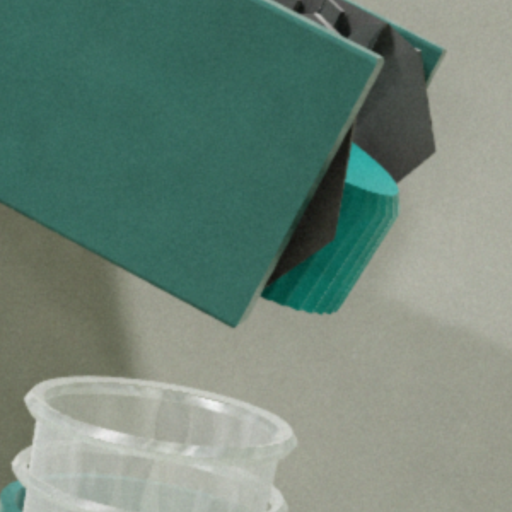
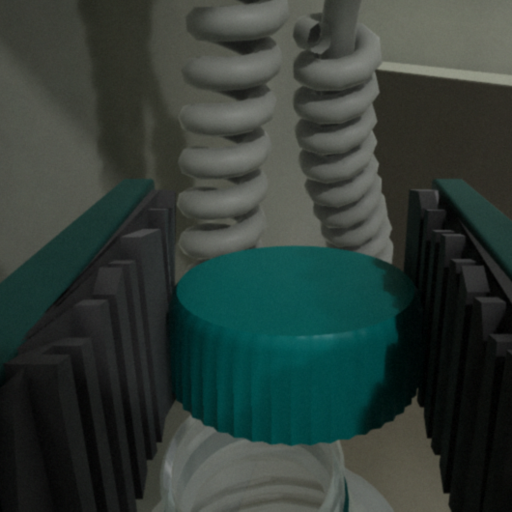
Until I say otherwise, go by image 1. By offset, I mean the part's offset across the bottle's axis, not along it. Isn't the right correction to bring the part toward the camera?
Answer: No
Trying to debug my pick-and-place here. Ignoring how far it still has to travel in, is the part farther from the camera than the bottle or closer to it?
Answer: Closer
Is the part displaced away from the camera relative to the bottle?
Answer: No
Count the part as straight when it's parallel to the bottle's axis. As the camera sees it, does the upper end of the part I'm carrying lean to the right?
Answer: Yes
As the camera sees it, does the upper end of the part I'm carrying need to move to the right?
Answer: No
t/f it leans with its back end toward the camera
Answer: true
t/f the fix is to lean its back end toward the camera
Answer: false
